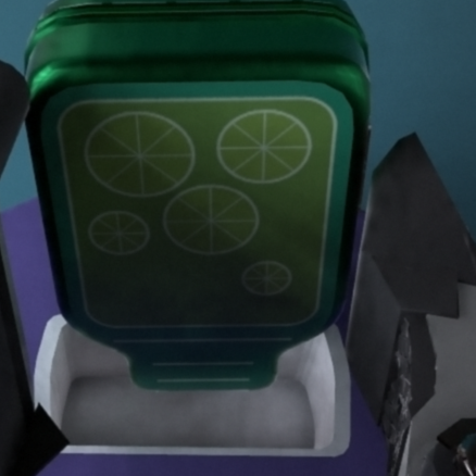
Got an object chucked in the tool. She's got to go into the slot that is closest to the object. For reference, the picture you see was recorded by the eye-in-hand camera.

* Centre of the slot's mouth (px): (193, 382)
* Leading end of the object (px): (203, 353)
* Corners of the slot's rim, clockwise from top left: (55, 320), (330, 325), (341, 449), (44, 445)
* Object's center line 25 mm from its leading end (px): (201, 247)
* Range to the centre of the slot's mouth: 16.0 cm
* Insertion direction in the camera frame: [-0.04, 0.58, 0.81]
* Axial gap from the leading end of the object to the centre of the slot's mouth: 2.2 mm
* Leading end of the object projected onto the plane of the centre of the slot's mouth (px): (203, 358)

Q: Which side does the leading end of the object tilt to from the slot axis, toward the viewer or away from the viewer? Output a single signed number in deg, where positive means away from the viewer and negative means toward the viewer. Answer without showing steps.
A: -12

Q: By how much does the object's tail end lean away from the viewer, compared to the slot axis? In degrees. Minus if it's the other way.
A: +12

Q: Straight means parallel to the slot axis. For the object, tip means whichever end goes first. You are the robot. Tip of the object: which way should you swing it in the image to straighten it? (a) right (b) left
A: b

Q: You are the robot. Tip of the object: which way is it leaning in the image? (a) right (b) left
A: a

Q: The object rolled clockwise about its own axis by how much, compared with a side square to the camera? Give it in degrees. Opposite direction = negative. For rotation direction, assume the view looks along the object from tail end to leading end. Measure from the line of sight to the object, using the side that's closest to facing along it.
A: +1

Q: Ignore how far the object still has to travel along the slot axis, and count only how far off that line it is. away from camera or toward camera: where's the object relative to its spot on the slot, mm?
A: away from camera, 4.2 mm

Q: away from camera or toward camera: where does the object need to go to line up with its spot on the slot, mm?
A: toward camera, 4.2 mm
